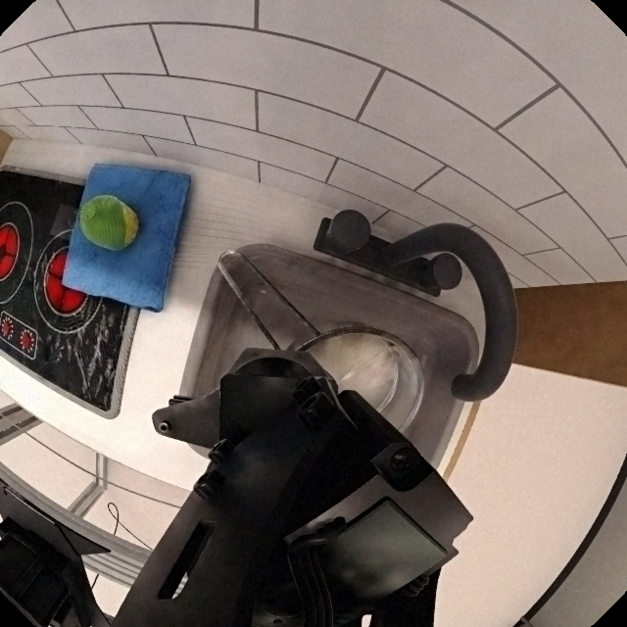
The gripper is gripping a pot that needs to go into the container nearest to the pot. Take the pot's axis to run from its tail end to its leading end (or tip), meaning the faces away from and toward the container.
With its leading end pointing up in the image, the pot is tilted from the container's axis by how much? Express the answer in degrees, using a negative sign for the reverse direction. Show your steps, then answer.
Leading end at (339, 381)
10 mm back along its center line: (342, 389)
If it were straight, that would be at (342, 385)
The difference has a component of 4.2 px down in the image
At about 1.5 px/mm, that's 4.2 / 1.5 = 2.8 mm
Its tail end leans asin(2.8 / 10) = 16° that way, so its leading end points up in the image
Final answer: 16

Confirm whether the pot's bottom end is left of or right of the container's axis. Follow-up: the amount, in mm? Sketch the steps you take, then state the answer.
Leading end at (339, 381), container at (344, 391)
Gap along the axis ≈ 27.7 mm
Pushed straight in, it lands at (330, 372)
Its miss has a component of 14.3 px left
Scale that way ≈ 1.26 px/mm
Offset = 14.3 / 1.26 = 11.3 mm
Final answer: left, 11.3 mm

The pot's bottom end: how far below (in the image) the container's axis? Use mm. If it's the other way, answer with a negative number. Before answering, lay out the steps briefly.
Leading end at (339, 381), container at (344, 391)
Gap along the axis ≈ 27.7 mm
Pushed straight in, it lands at (330, 372)
Its miss has a component of 19.2 px up in the image
Scale that way ≈ 1.25 px/mm
Offset = 19.2 / 1.25 = 15.4 mm
Final answer: -15.4
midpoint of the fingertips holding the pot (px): (272, 393)
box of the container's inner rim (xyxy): [178, 242, 480, 490]
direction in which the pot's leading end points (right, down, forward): [-0.13, -0.30, 0.95]
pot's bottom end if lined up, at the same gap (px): (354, 401)
